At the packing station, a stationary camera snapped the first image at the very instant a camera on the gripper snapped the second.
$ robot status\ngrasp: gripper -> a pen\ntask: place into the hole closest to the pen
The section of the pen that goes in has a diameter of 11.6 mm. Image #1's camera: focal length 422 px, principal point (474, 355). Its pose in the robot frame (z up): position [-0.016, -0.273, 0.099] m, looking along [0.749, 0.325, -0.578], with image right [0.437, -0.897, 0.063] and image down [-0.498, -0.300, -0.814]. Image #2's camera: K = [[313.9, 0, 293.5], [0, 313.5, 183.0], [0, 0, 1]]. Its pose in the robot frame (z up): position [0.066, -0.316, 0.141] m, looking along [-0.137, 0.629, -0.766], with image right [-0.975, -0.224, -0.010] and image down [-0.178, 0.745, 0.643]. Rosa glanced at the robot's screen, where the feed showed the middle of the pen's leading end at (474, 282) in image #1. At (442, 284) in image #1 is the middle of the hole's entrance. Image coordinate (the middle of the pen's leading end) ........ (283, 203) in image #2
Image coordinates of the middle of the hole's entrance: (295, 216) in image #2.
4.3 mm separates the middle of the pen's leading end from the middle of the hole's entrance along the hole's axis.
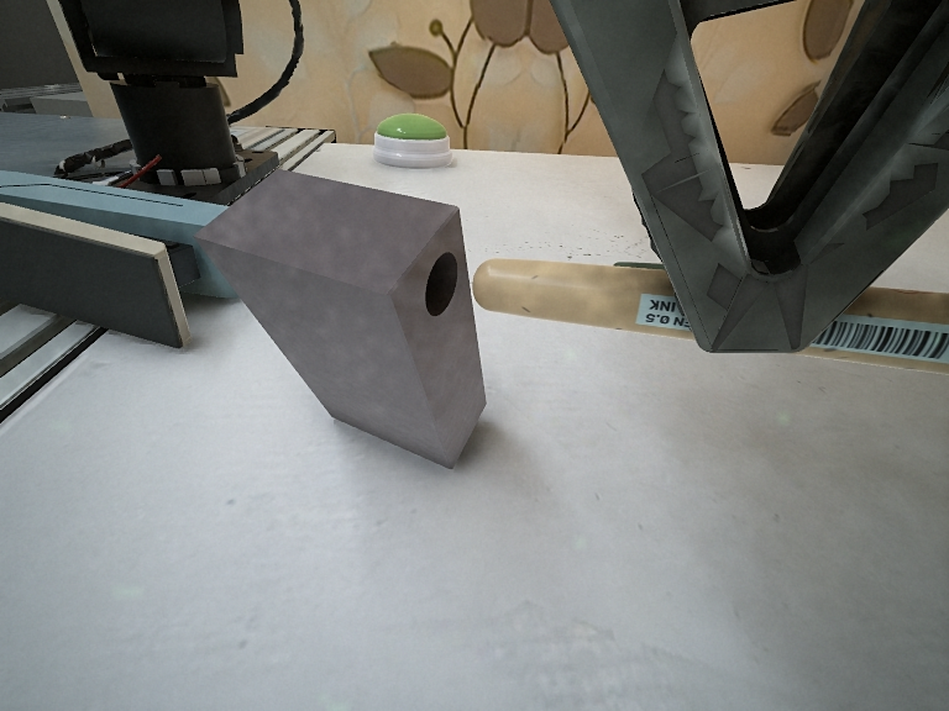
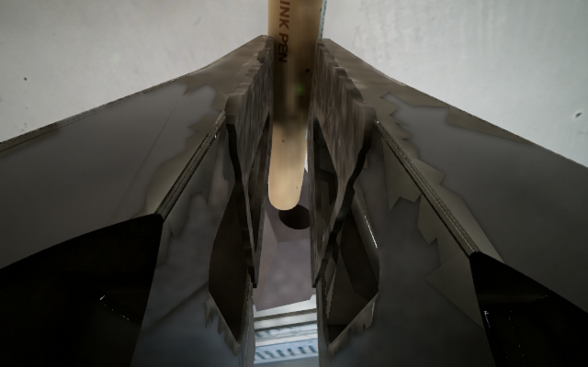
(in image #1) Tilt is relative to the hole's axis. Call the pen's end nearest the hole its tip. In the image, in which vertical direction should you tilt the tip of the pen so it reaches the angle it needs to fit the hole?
Up
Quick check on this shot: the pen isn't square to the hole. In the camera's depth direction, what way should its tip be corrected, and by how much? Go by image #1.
Away from the camera, 6°
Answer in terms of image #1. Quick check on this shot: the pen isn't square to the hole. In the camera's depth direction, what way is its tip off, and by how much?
Toward the camera, 6°
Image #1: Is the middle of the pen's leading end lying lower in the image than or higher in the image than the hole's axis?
Higher
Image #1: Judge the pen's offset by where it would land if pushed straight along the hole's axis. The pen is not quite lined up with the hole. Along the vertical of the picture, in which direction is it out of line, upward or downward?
Upward
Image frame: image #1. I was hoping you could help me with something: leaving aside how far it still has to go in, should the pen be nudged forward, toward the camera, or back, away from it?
forward
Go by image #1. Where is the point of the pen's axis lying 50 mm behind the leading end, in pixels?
(758, 313)
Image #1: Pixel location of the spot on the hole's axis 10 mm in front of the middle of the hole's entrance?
(489, 298)
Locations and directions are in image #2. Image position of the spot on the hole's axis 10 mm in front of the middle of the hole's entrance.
(302, 195)
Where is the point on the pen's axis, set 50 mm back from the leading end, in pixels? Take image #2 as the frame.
(293, 61)
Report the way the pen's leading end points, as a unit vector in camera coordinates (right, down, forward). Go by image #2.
[-0.07, 0.71, 0.71]
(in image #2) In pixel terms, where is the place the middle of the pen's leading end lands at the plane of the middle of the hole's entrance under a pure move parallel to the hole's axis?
(281, 212)
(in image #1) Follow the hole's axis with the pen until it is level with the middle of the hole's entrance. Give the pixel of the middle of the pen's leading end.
(455, 277)
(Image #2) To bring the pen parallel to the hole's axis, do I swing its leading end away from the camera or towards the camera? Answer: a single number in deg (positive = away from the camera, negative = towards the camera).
-7
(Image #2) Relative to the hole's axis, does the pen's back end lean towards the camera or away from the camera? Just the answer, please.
Towards
